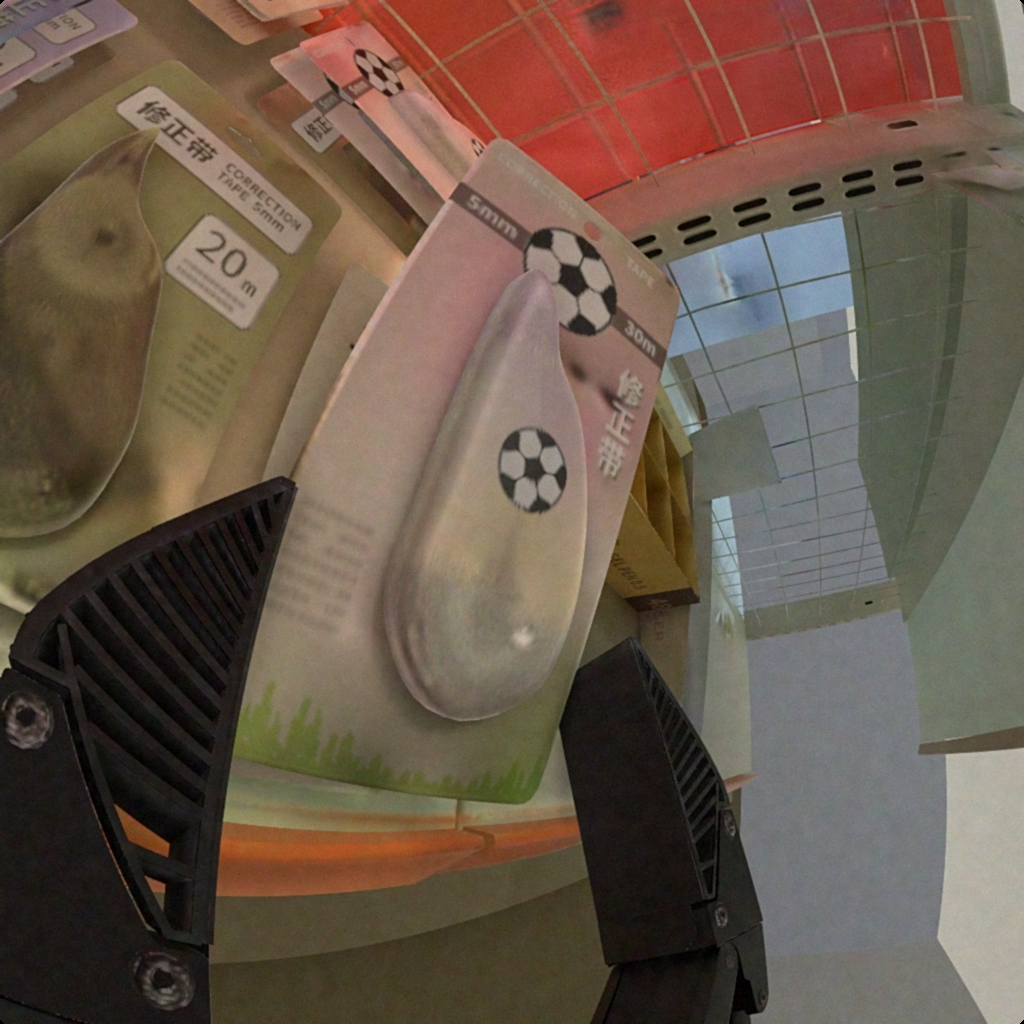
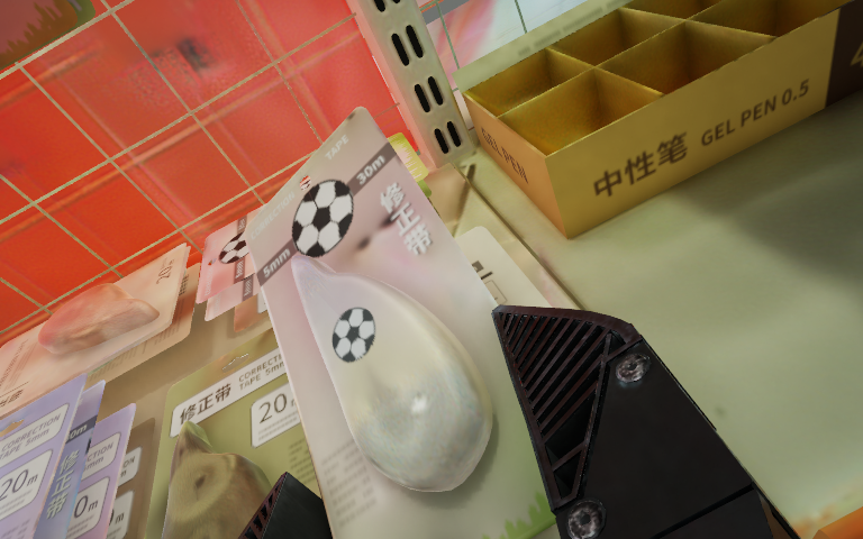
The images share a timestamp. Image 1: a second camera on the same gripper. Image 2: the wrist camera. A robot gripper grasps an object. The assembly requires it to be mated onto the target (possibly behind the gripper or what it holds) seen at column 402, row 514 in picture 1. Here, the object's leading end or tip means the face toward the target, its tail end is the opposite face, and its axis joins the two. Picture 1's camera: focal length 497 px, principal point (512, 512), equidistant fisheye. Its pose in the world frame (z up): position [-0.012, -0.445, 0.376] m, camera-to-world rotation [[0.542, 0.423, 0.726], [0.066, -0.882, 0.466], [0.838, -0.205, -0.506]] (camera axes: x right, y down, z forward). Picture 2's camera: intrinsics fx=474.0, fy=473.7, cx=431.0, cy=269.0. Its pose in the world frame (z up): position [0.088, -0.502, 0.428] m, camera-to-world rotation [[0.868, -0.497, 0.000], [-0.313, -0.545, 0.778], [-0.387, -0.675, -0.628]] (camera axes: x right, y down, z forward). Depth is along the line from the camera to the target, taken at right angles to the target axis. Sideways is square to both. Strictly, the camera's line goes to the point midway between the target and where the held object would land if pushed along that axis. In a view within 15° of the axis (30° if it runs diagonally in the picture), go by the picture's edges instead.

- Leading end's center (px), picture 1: (511, 434)
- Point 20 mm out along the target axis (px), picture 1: (453, 499)
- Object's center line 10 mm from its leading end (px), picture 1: (538, 426)
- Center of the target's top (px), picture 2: (461, 373)
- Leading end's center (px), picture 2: (368, 316)
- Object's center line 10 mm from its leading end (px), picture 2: (349, 309)
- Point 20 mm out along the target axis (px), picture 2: (443, 345)
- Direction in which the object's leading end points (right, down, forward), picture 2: [0.52, 0.30, 0.80]
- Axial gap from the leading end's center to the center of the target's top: 49.8 mm
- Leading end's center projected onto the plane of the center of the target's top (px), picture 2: (426, 391)
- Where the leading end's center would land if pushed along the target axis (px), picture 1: (364, 486)
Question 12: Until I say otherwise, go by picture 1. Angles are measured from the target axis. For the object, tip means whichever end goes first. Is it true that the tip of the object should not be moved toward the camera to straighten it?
No
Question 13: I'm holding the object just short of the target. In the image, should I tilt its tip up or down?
Down
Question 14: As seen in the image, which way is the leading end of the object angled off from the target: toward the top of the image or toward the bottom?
top
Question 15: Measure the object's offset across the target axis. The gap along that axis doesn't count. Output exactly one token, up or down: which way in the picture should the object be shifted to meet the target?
down
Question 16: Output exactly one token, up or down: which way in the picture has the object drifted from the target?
up
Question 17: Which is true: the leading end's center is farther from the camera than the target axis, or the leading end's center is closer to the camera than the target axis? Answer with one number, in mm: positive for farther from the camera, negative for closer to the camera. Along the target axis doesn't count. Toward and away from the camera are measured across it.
-11.8
